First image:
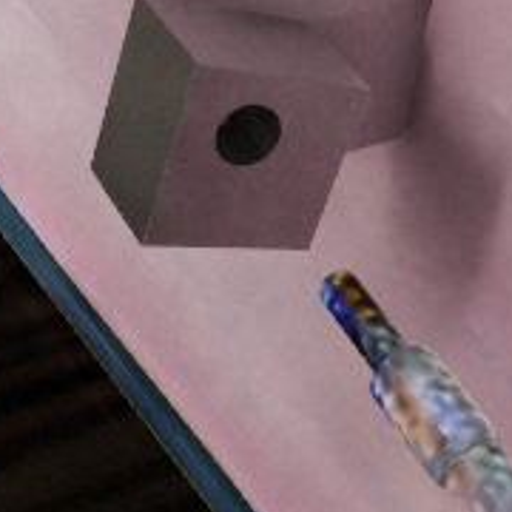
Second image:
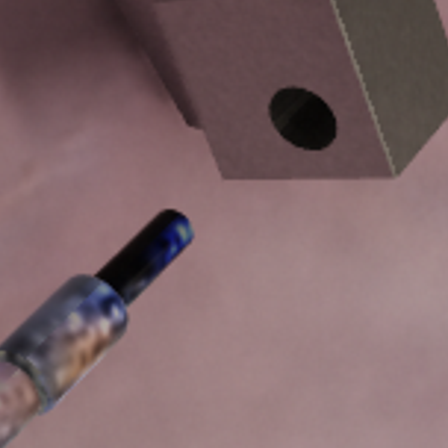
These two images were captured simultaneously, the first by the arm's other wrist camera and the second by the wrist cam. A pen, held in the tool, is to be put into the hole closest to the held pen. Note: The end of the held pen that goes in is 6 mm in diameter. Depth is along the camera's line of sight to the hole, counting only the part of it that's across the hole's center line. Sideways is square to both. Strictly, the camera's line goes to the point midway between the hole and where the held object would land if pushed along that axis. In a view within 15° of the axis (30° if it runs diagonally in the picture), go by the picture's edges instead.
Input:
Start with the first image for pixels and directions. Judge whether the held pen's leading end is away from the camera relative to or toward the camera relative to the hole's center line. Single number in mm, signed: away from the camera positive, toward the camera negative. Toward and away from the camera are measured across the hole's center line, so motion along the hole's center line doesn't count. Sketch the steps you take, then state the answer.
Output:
The first image: leading end at (335, 283), hole at (248, 135)
The second image: leading end at (178, 224), hole at (302, 118)
Let g be the gap along the axis, d the offset away from the first image's camera, and s the offset to the right in the first image
s ≈ -3.7 mm
In the first image it looks 23.2 mm out along the axis: 0.64 g + 0.77 d + 0.01 s = 23.2
In the second image it looks -2.6 mm across the axis (right is positive): -0.97 d + 0.23 s = -2.6
Solving: g = 34.1 mm, d = 1.8 mm
So: 1.8
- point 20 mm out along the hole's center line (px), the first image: (305, 205)
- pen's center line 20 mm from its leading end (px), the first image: (403, 374)
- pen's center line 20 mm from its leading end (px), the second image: (95, 306)
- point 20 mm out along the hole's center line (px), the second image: (234, 191)
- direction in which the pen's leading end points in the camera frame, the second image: [0.64, -0.51, 0.57]
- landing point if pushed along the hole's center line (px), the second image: (300, 95)
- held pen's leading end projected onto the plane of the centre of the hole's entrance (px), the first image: (235, 156)
